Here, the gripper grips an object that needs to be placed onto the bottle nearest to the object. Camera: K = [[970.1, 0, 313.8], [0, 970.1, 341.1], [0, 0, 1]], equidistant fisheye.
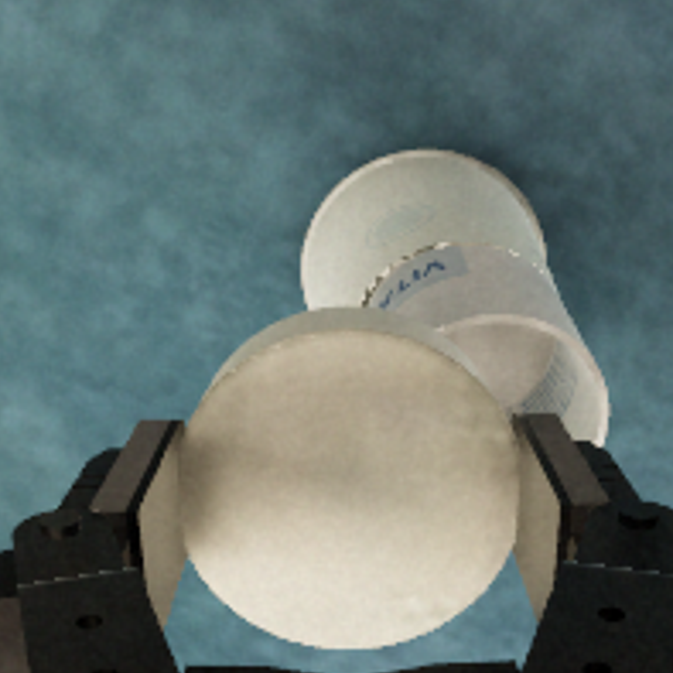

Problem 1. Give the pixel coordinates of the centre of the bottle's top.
(491, 426)
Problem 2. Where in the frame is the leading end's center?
(348, 456)
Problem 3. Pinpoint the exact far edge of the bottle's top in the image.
(506, 524)
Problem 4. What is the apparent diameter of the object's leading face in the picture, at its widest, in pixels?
308
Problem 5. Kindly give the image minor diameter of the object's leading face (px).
285
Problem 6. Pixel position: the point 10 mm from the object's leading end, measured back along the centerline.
(348, 479)
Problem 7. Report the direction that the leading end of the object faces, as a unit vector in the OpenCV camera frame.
[0.03, -0.27, 0.96]
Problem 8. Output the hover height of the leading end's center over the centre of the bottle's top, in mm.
24.6
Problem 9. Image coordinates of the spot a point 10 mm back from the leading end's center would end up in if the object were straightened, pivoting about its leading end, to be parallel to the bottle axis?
(349, 488)
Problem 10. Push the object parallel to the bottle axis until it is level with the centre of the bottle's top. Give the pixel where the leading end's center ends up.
(345, 390)
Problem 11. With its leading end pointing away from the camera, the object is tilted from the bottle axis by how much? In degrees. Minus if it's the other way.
+9
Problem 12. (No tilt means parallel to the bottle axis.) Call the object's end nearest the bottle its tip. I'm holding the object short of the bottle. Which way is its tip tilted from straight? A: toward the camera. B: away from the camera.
B
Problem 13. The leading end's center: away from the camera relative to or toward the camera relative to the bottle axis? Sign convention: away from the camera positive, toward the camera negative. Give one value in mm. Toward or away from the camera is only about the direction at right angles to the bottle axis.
-14.2
